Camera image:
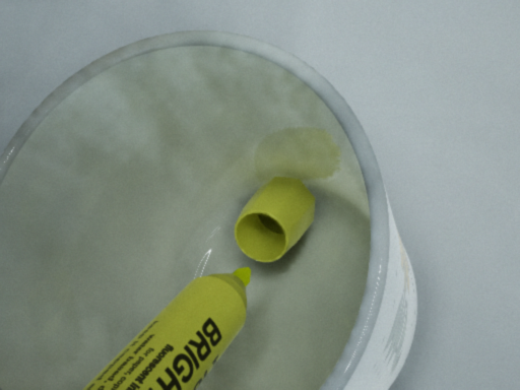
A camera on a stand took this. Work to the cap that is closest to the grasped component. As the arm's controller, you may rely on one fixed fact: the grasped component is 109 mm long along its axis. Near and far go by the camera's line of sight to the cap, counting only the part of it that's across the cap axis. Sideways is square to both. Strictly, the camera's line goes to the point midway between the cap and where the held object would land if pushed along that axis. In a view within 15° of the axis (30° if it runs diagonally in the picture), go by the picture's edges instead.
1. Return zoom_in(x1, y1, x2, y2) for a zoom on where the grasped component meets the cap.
zoom_in(140, 140, 350, 350)
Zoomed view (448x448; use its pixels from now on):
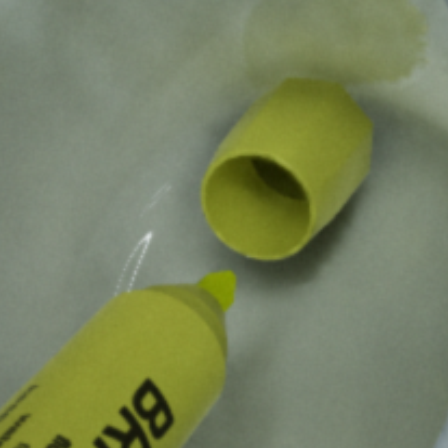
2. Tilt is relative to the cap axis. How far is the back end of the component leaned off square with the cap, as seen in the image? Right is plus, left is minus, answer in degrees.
-3°
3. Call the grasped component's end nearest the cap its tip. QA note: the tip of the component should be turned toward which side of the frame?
Left
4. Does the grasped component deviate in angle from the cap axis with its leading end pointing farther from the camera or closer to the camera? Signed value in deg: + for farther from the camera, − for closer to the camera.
-2
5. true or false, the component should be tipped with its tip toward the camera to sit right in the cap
false
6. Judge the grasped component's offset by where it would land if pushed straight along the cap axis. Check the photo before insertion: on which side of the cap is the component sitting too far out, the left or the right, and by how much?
The right, 2.3 mm
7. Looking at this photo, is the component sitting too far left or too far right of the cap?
It's sitting too far right.
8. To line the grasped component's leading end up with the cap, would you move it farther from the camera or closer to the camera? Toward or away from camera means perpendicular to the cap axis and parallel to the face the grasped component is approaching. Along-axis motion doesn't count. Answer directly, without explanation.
Farther
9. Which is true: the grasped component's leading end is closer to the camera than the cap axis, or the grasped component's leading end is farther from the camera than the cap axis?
Closer
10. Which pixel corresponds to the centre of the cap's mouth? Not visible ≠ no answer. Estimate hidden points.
[256, 206]
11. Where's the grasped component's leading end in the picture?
[223, 281]
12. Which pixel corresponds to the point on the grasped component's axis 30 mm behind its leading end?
[98, 425]
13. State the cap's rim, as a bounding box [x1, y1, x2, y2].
[205, 155, 310, 255]
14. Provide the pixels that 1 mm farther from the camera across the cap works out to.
6.4
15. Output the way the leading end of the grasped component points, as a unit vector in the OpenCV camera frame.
[0.40, -0.39, 0.83]
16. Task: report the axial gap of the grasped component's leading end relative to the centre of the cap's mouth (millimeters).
21.2 mm
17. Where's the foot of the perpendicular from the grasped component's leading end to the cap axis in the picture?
[195, 285]
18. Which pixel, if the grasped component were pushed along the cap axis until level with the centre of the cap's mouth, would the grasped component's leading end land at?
[282, 202]
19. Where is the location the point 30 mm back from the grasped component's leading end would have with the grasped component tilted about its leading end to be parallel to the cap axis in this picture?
[114, 426]
